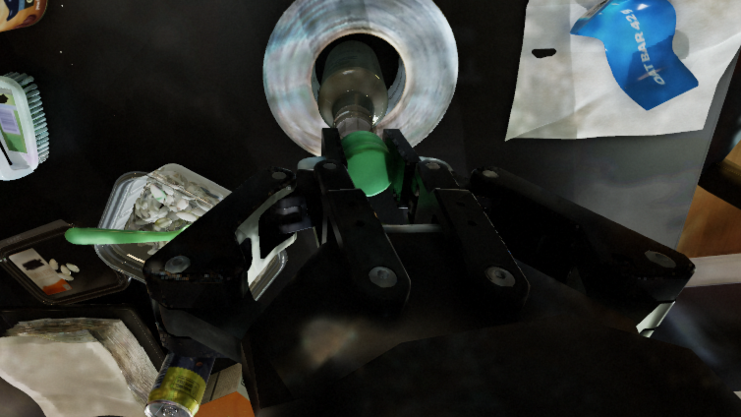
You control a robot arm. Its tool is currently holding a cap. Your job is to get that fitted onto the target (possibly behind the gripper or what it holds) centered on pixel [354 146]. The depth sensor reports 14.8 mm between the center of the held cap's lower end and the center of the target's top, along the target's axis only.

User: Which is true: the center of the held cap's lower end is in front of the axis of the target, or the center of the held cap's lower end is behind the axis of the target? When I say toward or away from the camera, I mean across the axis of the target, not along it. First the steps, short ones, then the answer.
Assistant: Leading end at (359, 154), target at (354, 146)
Gap along the axis ≈ 14.8 mm
Pushed straight on, it lands at (359, 140)
Its miss has a component of 5.7 px toward the viewer
Scale that way ≈ 1.73 px/mm
Offset = 5.7 / 1.73 = 3.3 mm
So: in front
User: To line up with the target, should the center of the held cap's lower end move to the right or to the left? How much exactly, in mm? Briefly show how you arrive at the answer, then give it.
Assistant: Leading end at (359, 154), target at (354, 146)
Gap along the axis ≈ 14.8 mm
Pushed straight on, it lands at (359, 140)
Its miss has a component of 5.3 px to the right
Scale that way ≈ 1.95 px/mm
Offset = 5.3 / 1.95 = 2.7 mm
So: left, 2.7 mm
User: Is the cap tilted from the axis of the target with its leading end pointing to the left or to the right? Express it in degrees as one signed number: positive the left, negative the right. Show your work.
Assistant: Leading end at (359, 154)
10 mm back along its center line: (363, 164)
If it were straight, that would be at (360, 165)
The difference has a component of 3.2 px to the right
At about 2.23 px/mm, that's 3.2 / 2.23 = 1.4 mm
Its tail end leans asin(1.4 / 10) = 8° that way, so its leading end points to the left
So: 8
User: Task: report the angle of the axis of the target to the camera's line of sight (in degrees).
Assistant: 27°
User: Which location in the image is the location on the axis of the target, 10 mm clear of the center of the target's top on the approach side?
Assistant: (354, 156)
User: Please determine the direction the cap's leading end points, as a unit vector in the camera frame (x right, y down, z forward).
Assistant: [-0.04, -0.46, 0.89]
